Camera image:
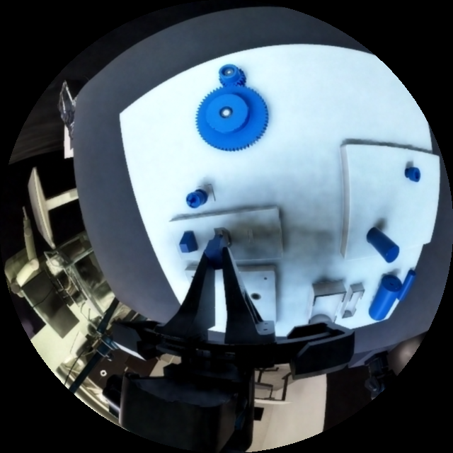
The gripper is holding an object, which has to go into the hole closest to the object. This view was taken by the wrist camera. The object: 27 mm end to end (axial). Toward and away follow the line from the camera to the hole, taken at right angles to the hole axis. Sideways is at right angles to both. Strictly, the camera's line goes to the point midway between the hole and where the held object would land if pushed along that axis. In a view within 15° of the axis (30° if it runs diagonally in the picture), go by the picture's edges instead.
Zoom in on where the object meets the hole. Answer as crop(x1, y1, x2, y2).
crop(170, 210, 270, 310)
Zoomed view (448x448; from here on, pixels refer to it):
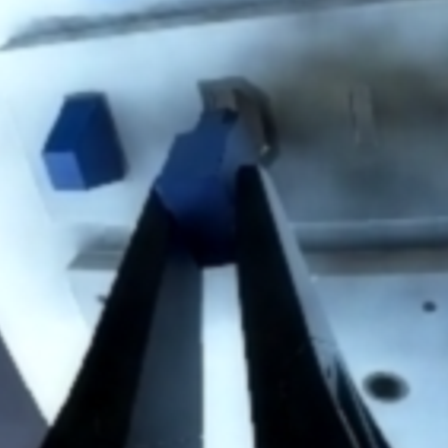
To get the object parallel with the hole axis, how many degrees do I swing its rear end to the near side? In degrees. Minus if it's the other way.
1
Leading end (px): (232, 140)
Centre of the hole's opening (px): (241, 127)
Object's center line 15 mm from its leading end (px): (219, 184)
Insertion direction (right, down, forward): [0.28, -0.38, 0.88]
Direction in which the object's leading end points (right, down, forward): [0.14, -0.48, 0.86]
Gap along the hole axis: 6.7 mm
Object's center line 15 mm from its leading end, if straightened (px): (208, 177)
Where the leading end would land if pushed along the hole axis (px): (241, 126)
